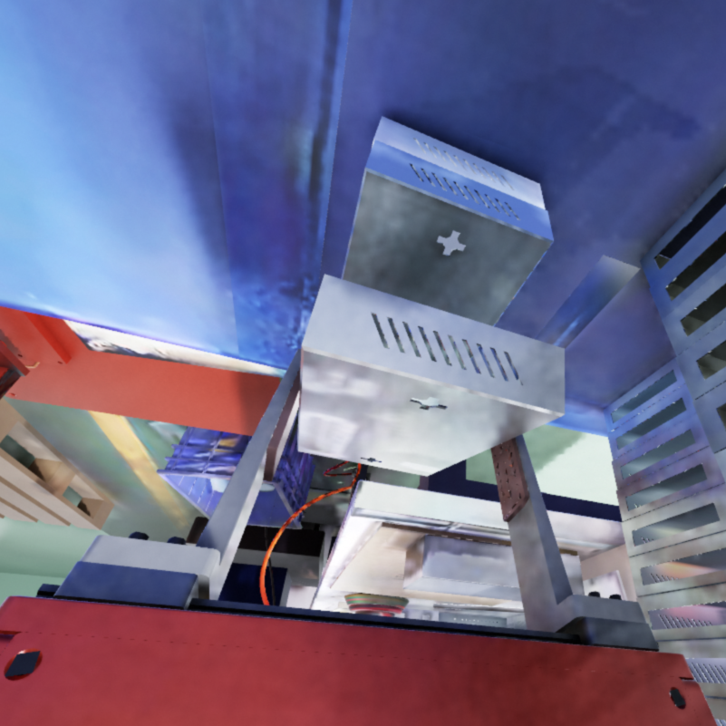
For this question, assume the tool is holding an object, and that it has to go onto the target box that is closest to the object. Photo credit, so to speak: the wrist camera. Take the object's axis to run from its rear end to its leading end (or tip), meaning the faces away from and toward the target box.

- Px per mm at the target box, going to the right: 1.7
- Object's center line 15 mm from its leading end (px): (395, 415)
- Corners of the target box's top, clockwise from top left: (364, 167), (555, 241), (437, 408), (318, 380)

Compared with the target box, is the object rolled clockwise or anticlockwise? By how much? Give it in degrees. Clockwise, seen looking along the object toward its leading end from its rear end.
0°
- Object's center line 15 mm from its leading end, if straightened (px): (396, 412)
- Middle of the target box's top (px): (412, 325)
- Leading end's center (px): (400, 388)

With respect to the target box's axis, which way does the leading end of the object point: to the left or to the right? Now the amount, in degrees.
3° right

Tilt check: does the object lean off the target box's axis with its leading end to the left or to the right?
Right
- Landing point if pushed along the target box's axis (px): (408, 328)
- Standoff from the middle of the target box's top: 45.3 mm

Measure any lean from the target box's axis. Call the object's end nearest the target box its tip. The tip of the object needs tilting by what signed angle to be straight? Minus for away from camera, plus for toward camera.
-13°
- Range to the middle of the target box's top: 23.9 cm
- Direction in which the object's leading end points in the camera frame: [0.13, -0.90, 0.42]
